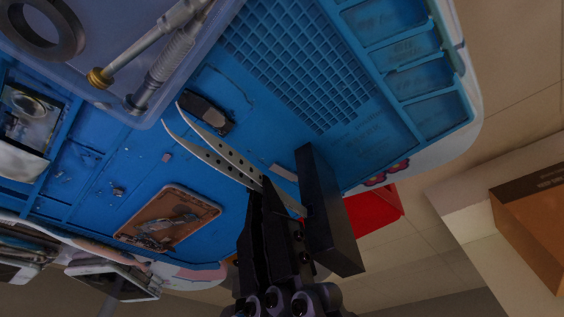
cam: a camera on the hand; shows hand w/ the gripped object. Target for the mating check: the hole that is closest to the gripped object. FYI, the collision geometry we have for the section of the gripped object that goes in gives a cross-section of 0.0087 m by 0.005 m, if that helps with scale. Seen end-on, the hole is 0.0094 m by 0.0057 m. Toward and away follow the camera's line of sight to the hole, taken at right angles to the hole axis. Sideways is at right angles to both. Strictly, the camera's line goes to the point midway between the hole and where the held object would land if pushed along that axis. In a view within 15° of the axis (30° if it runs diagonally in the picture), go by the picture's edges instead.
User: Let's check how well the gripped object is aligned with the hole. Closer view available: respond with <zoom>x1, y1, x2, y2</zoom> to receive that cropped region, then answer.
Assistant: <zoom>280, 180, 380, 280</zoom>
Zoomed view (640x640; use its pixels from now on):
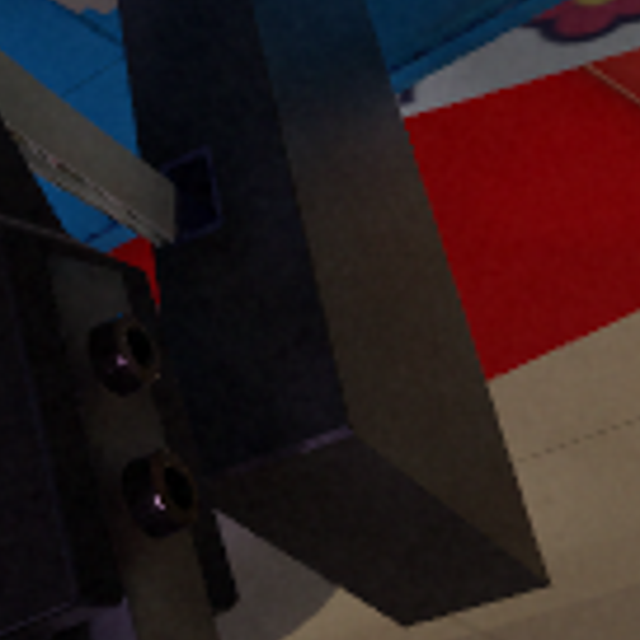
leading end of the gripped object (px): (165, 214)
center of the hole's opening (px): (190, 195)
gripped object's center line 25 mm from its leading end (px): (17, 114)
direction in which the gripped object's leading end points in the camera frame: [0.67, 0.55, 0.50]
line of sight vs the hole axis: 41.6°
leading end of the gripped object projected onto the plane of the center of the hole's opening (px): (181, 227)
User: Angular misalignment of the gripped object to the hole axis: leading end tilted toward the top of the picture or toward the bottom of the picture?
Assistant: up
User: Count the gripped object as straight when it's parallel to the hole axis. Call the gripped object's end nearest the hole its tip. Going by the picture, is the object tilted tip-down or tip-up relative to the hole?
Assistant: tip-up
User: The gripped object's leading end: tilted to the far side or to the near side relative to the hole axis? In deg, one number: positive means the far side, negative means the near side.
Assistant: -4.9
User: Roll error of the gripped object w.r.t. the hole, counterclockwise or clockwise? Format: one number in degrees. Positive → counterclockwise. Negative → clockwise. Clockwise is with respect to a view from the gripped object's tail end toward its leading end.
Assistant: -6.7
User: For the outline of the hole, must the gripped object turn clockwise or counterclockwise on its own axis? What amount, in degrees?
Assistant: counterclockwise, 6.7°
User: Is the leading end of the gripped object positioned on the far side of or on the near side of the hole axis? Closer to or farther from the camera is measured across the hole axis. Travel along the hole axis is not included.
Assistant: near side
